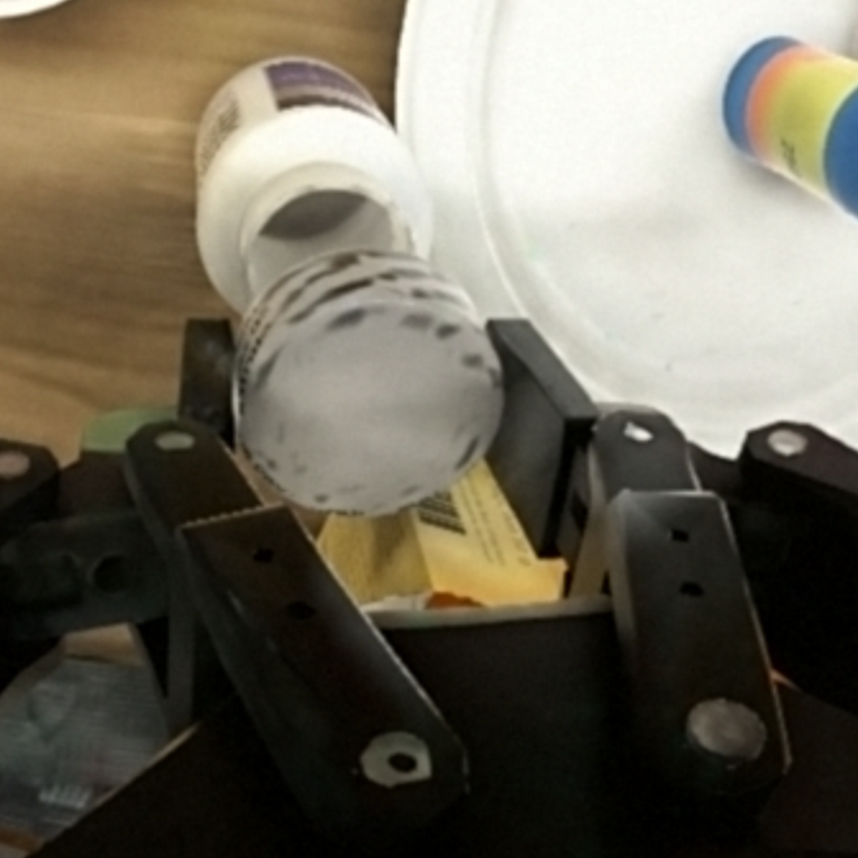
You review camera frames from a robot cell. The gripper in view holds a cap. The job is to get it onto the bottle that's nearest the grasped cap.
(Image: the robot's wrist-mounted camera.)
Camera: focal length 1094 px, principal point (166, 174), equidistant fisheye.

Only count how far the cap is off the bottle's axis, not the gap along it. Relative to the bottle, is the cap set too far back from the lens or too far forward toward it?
Too far back from the lens, 5.5 mm.
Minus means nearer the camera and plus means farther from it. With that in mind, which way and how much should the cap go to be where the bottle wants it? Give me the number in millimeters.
-5.5 mm
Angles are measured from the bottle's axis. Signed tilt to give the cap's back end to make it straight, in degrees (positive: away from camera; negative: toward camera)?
-6°
